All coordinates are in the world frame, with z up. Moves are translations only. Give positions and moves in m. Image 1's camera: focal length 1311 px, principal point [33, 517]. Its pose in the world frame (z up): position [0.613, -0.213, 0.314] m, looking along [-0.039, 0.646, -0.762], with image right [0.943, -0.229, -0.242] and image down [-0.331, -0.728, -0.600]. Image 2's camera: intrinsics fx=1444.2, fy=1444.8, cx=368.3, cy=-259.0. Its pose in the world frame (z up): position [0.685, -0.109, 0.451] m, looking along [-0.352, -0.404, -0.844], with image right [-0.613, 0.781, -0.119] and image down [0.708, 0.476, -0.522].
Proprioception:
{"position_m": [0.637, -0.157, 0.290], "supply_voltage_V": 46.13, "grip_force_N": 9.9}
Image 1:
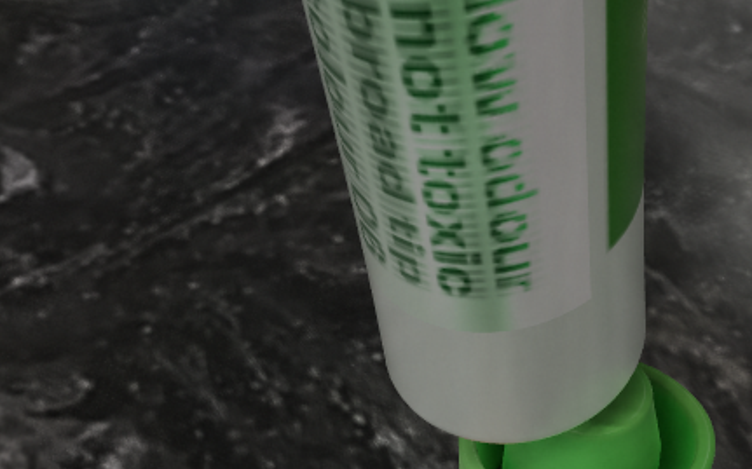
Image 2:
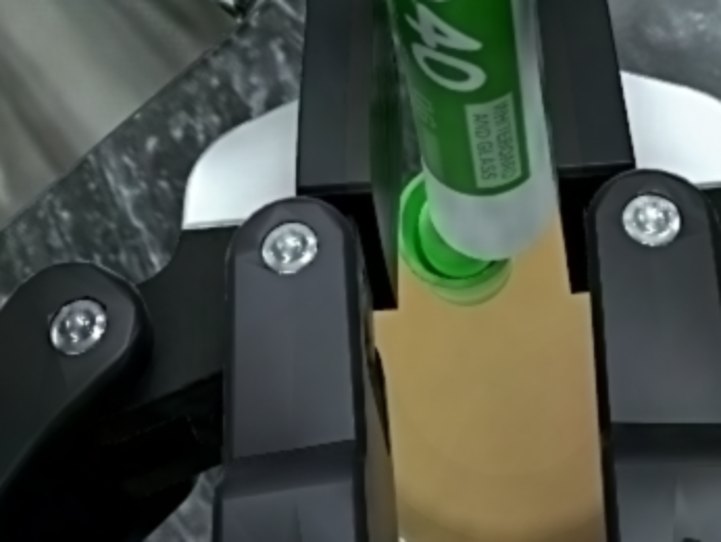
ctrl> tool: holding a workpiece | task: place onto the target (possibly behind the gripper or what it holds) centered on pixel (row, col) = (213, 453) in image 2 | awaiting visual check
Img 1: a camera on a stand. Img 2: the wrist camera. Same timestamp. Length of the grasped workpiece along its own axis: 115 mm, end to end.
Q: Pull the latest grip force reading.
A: 9.9 N
